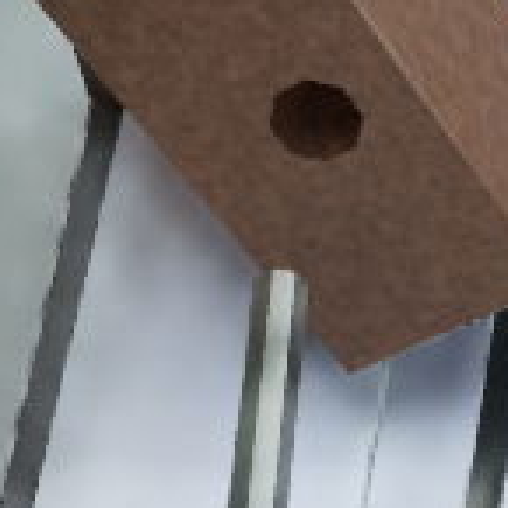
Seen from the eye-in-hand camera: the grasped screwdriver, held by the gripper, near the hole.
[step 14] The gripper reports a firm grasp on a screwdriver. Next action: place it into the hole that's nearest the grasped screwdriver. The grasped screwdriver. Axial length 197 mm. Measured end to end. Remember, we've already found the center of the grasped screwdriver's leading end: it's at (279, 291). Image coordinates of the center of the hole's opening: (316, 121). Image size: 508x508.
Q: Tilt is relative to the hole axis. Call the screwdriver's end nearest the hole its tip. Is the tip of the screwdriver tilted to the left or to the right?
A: The tip is tilted to the left.
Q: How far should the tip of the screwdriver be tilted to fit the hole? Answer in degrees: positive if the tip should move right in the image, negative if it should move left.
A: +4°
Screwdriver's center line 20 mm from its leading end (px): (266, 427)
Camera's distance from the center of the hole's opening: 25.0 cm
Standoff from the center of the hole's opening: 28.1 mm
